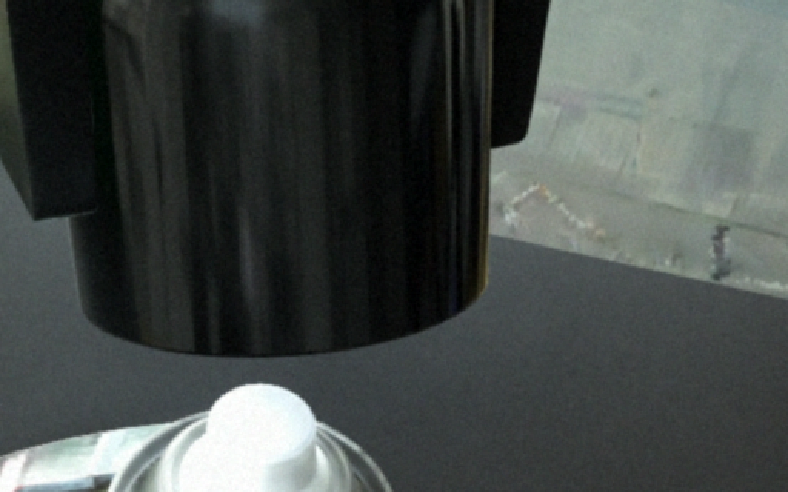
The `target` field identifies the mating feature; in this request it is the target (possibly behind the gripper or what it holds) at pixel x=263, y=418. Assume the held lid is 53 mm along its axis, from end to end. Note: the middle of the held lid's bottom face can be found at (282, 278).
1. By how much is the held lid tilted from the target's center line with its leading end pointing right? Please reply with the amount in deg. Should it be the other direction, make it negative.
+9
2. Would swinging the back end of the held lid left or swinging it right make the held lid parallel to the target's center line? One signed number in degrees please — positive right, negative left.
+9
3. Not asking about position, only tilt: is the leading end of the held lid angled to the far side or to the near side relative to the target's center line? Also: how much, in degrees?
19° to the near side
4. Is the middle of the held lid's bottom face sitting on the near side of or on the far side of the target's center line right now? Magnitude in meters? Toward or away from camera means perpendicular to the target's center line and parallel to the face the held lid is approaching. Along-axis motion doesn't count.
0.0003 m to the near side
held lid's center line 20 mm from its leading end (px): (272, 123)
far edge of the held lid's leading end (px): (296, 223)
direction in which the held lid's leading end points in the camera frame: [0.06, 0.91, 0.41]
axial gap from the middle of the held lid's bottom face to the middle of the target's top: 0.0273 m
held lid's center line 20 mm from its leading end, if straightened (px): (296, 143)
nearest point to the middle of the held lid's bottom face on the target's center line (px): (277, 276)
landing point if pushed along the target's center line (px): (267, 420)
